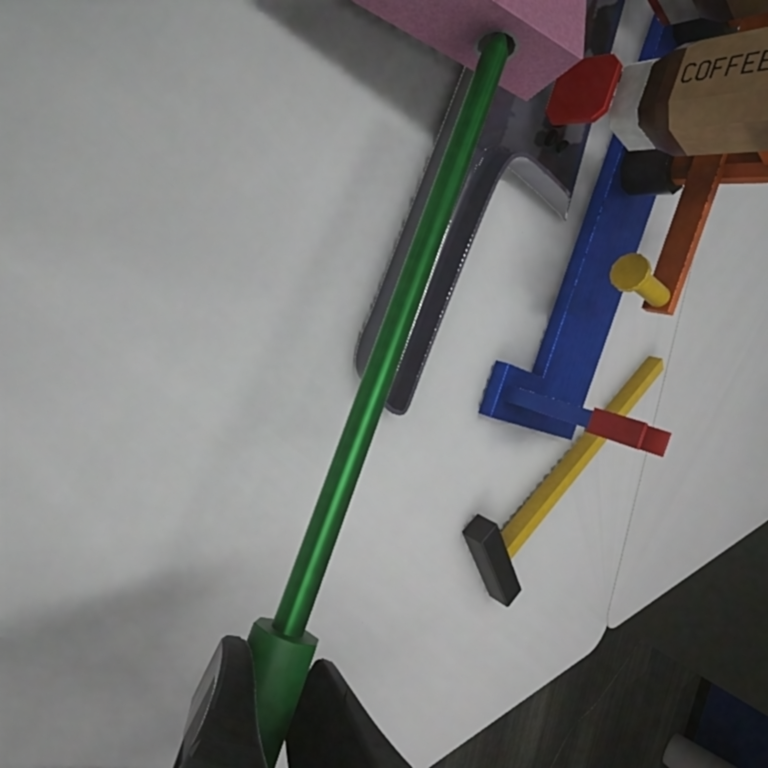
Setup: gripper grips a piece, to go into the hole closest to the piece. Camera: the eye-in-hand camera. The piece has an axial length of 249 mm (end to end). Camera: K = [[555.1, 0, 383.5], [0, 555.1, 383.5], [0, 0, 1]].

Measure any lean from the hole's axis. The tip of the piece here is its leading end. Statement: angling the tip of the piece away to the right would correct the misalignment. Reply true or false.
false
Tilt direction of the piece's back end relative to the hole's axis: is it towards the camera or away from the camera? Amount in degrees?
Towards, 4.0 degrees
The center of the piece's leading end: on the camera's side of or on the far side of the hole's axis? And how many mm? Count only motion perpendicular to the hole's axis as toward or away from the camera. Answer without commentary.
Camera's side, 8.4 mm
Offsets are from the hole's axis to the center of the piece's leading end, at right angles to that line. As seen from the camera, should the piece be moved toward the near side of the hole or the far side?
far
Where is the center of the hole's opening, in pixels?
[496, 46]
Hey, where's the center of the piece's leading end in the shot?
[501, 36]
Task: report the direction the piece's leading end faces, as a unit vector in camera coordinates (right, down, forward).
[0.33, -0.92, 0.21]
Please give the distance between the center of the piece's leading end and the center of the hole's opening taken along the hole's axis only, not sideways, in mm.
3.1 mm
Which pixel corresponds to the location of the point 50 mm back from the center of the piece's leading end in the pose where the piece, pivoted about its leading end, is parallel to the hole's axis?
[490, 166]
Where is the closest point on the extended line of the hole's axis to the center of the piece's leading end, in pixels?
[495, 54]
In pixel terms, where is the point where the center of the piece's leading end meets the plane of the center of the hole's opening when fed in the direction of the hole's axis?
[502, 28]
